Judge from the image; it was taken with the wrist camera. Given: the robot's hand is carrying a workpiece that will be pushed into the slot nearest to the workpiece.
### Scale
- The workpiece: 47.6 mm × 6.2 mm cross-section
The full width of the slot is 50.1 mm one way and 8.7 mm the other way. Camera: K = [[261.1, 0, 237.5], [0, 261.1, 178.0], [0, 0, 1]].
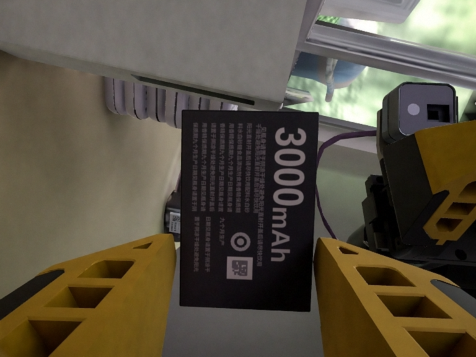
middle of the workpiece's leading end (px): (249, 111)
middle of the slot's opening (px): (193, 90)
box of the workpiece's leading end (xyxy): [181, 108, 319, 114]
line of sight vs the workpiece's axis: 79 degrees
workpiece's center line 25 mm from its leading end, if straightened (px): (234, 180)
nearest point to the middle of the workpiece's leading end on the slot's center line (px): (190, 104)
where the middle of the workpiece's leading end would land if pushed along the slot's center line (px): (253, 95)
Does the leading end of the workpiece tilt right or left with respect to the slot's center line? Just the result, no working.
left
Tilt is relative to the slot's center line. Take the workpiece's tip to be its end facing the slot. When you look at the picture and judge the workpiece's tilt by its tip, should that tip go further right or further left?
The tip should go further right.
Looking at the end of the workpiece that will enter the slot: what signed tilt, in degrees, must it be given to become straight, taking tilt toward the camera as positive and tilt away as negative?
2°
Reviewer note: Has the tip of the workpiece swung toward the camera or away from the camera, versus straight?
The tip has swung 2° away from the camera.
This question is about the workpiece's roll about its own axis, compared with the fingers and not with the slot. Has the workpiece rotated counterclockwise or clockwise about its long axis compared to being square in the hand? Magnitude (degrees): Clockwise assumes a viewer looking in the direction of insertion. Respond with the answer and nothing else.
0 degrees
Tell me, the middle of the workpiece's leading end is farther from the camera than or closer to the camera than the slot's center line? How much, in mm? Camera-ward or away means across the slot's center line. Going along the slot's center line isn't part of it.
16 mm closer
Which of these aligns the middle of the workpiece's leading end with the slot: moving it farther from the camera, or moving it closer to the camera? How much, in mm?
16 mm farther
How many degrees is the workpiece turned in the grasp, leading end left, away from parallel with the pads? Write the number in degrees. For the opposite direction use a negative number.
0
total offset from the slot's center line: 27 mm
